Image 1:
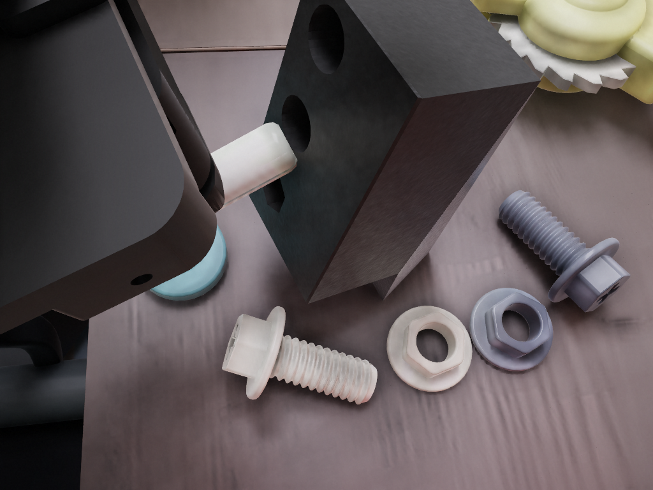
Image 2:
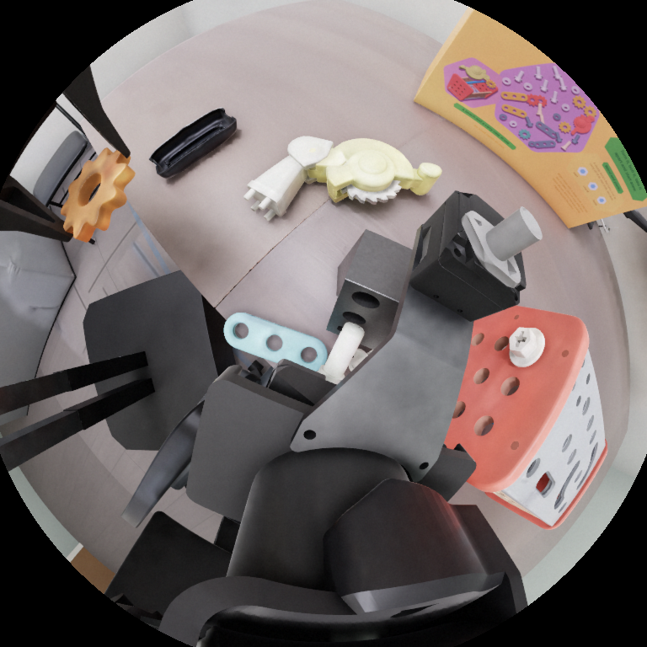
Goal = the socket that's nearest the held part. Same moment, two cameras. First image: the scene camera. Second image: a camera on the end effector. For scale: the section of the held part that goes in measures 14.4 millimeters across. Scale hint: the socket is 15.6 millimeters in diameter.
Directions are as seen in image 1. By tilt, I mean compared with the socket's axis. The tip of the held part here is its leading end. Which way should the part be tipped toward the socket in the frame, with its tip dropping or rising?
dropping

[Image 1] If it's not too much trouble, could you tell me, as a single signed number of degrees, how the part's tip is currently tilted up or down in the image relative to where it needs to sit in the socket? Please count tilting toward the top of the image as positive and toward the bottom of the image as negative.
+19°

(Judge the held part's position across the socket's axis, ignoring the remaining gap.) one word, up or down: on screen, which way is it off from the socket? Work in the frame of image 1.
down

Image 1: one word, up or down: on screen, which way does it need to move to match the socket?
up

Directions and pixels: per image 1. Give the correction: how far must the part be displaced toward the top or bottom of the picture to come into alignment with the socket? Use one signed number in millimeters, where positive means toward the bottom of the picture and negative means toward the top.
-4.5 mm

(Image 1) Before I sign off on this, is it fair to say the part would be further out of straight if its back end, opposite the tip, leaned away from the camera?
Yes
